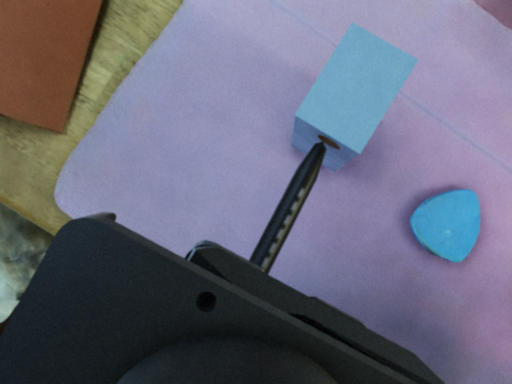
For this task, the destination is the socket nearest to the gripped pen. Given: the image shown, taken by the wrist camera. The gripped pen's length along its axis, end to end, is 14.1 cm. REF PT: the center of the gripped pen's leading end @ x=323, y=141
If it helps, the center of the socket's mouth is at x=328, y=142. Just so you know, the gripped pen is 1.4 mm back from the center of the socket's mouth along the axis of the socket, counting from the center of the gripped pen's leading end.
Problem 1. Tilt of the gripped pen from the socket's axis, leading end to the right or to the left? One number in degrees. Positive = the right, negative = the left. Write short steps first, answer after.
Leading end at x=323, y=141
50 mm back along its center line: x=273, y=238
If it were straight, that would be at x=265, y=233
The difference has a component of 8.5 px to the right
At about 2.21 px/mm, that's 8.5 / 2.21 = 3.8 mm
Its rear end leans asin(3.8 / 50) = 4° that way, so its leading end points to the left
Final answer: -4
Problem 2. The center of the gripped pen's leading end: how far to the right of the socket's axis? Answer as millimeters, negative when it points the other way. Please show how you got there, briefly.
Leading end at x=323, y=141, socket at x=328, y=142
Gap along the axis ≈ 1.4 mm
Pushed straight in, it lands at x=324, y=138
Its miss has a component of 5.0 px to the left
Scale that way ≈ 2.17 px/mm
Offset = 5.0 / 2.17 = 2.3 mm
Final answer: -2.3
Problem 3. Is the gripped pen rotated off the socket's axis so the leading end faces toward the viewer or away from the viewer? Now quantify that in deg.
Away, 4°
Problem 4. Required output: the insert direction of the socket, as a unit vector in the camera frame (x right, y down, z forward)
[0.53, -0.85, 0.01]
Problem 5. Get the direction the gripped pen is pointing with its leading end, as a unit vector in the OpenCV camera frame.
[0.46, -0.88, 0.09]
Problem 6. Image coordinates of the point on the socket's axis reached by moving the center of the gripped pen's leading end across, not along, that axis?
x=327, y=144
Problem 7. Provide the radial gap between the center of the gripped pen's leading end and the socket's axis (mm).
3.1 mm
